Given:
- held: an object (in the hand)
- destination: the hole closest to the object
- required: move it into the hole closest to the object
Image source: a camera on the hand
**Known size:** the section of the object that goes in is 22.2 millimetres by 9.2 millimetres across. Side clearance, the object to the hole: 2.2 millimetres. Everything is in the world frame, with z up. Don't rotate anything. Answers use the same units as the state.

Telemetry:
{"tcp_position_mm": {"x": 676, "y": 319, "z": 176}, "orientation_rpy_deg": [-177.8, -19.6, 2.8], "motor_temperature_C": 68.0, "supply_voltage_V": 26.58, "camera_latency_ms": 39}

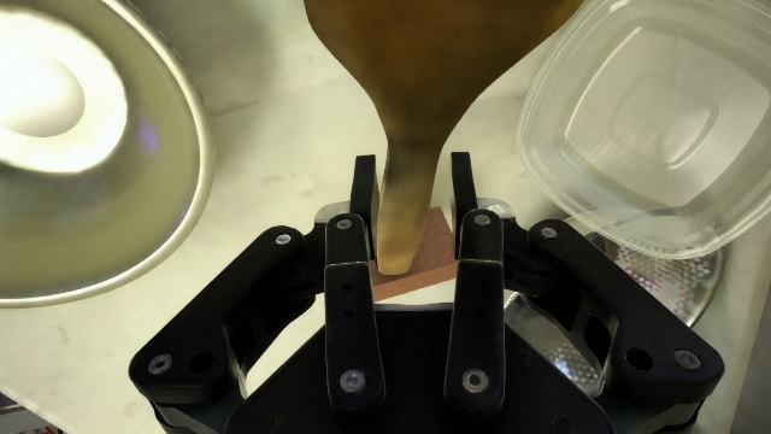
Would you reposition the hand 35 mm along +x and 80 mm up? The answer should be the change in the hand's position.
{"x": 35, "y": 0, "z": 80}
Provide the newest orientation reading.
[-177.8, -19.6, 2.8]
